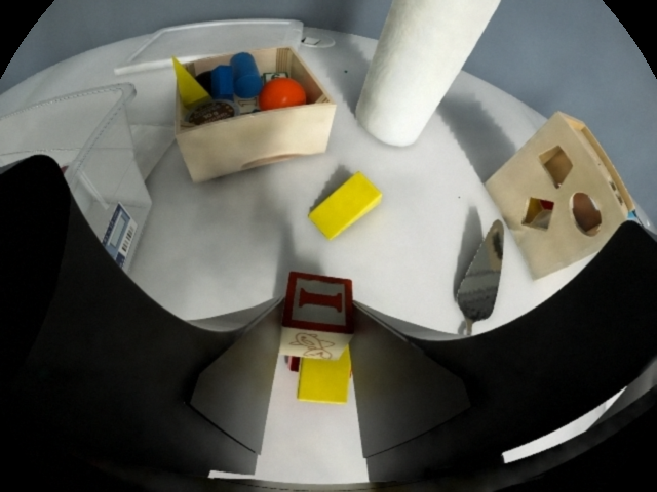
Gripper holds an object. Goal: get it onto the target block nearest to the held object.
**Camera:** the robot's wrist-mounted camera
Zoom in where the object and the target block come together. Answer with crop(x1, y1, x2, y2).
crop(200, 180, 440, 420)
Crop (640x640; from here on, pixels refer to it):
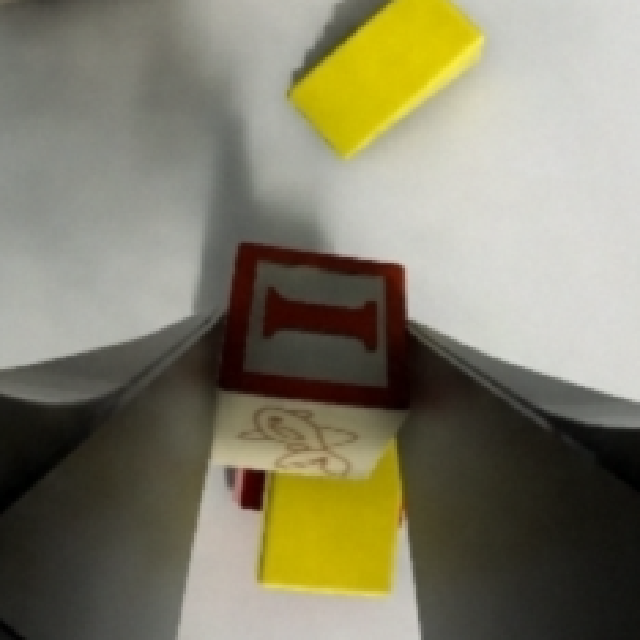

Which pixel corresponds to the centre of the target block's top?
[341, 459]

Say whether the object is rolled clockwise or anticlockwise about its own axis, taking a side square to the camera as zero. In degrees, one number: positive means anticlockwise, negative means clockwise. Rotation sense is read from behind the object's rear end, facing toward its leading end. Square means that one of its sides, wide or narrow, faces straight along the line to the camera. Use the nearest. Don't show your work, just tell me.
12

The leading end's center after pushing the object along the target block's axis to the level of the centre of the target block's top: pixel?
[288, 408]

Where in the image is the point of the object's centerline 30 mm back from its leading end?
[318, 324]

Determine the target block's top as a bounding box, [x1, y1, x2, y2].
[257, 315, 417, 596]

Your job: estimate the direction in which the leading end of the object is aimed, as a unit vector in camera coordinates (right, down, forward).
[-0.19, 0.71, 0.68]

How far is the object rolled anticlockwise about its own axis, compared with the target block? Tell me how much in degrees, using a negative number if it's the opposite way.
1

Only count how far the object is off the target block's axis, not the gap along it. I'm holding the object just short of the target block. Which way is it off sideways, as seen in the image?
Left.

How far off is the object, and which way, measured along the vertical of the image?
10.8 mm toward the top

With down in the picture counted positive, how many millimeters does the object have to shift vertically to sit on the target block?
10.8 mm

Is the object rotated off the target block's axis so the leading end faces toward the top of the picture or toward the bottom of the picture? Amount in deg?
down, 23 degrees

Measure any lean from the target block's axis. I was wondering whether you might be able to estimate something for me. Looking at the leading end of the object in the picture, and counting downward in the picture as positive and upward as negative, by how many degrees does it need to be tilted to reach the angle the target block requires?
-23°

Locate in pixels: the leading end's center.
[293, 406]

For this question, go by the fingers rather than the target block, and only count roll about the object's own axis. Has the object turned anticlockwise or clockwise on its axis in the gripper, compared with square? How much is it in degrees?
clockwise, 1 degree

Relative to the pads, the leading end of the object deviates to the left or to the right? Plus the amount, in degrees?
left, 5 degrees

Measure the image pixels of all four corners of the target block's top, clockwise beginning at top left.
[290, 315], [417, 333], [392, 596], [257, 586]

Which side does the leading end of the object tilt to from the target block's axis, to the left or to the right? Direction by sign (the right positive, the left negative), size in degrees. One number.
-2
